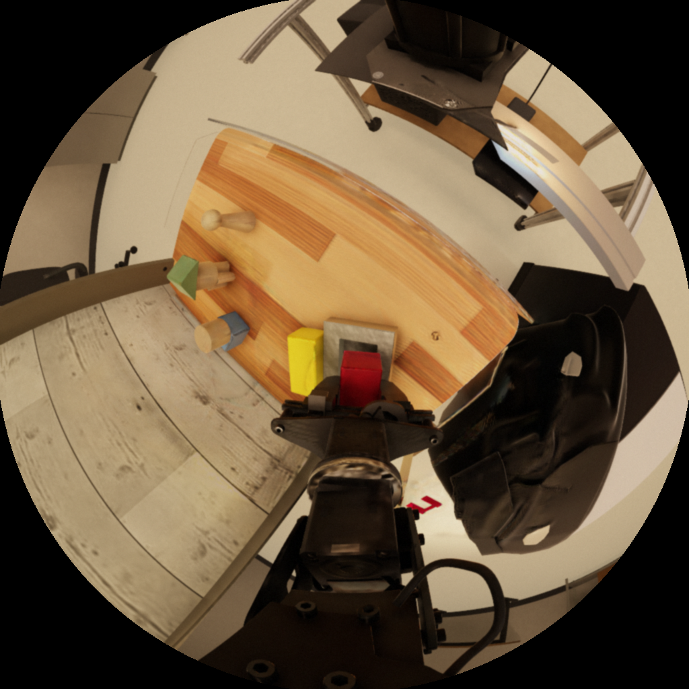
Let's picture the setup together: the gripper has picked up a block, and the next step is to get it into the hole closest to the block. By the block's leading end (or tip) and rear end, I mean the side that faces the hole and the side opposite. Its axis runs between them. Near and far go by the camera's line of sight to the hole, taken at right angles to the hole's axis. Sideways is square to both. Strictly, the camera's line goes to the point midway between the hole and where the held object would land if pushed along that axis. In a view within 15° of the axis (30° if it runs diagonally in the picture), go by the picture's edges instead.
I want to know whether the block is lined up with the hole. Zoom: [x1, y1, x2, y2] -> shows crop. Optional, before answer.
[280, 310, 420, 450]
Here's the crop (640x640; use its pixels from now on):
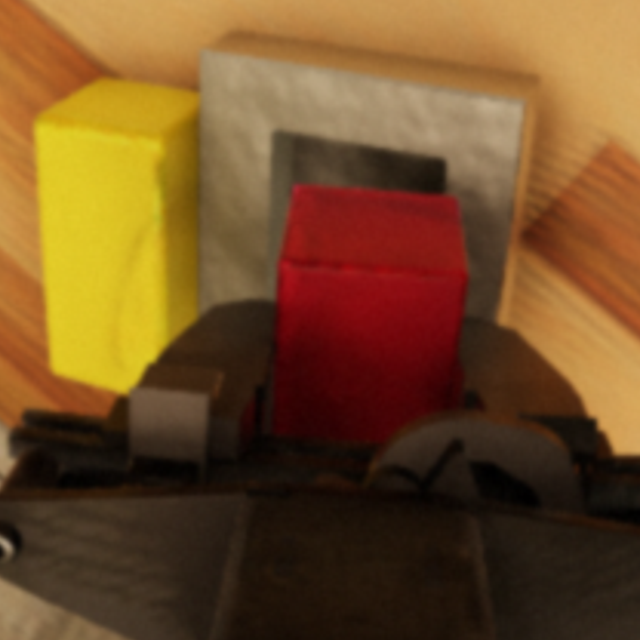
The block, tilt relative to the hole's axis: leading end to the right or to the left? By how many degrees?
left, 14°
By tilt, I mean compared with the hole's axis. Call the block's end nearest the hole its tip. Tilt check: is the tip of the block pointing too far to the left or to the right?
left
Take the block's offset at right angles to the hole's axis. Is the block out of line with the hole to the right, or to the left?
right
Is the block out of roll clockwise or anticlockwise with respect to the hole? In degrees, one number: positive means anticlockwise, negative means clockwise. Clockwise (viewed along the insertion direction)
0
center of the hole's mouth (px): (347, 300)
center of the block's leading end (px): (362, 337)
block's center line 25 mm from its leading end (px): (359, 414)
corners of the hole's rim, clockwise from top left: (272, 128), (447, 159), (414, 454), (262, 416)
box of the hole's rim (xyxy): [262, 128, 447, 454]
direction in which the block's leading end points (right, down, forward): [0.08, -0.37, 0.93]
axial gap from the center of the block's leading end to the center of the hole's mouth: 9.5 mm
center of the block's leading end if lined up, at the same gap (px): (331, 323)
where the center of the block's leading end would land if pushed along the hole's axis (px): (377, 314)
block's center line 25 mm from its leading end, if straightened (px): (318, 409)
